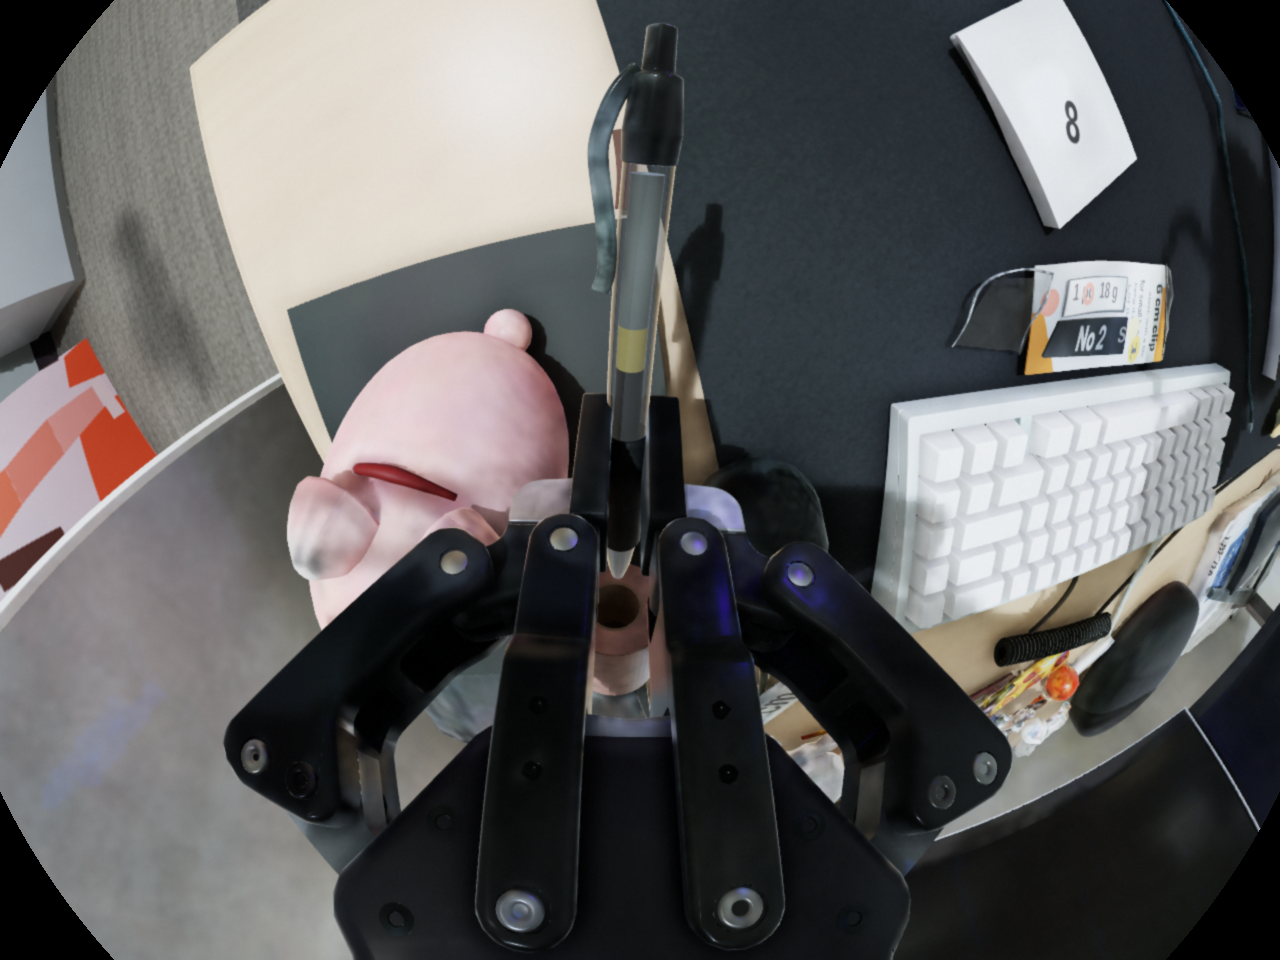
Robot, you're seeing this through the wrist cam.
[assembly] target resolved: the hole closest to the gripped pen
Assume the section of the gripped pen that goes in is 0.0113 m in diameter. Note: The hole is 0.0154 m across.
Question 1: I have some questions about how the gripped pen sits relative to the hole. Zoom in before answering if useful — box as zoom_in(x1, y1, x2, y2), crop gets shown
zoom_in(510, 490, 720, 700)
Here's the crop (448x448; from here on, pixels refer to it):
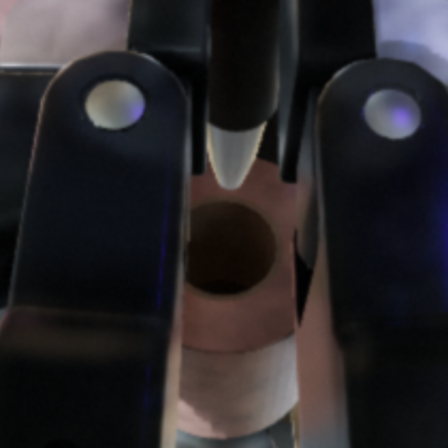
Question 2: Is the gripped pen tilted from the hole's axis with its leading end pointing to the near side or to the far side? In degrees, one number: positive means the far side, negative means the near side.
-7
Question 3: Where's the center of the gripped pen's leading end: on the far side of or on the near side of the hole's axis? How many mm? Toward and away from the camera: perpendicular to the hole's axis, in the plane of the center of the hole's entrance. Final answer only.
Far side, 9.6 mm
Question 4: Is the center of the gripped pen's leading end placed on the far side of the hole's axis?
Yes
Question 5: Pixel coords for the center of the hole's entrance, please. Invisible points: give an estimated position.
[223, 247]
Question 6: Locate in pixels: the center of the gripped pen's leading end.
[229, 179]
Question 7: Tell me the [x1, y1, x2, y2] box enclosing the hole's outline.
[169, 201, 276, 295]
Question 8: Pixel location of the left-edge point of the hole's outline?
[169, 244]
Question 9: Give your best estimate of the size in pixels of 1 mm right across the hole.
6.9
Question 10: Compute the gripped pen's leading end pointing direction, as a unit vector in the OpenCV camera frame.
[-0.08, 0.75, 0.65]
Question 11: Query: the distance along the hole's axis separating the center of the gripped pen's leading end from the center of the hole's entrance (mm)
3.2 mm
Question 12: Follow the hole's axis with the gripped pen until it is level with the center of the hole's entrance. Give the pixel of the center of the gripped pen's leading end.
[229, 190]
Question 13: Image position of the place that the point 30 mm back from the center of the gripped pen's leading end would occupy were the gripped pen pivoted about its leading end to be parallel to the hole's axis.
[235, 57]
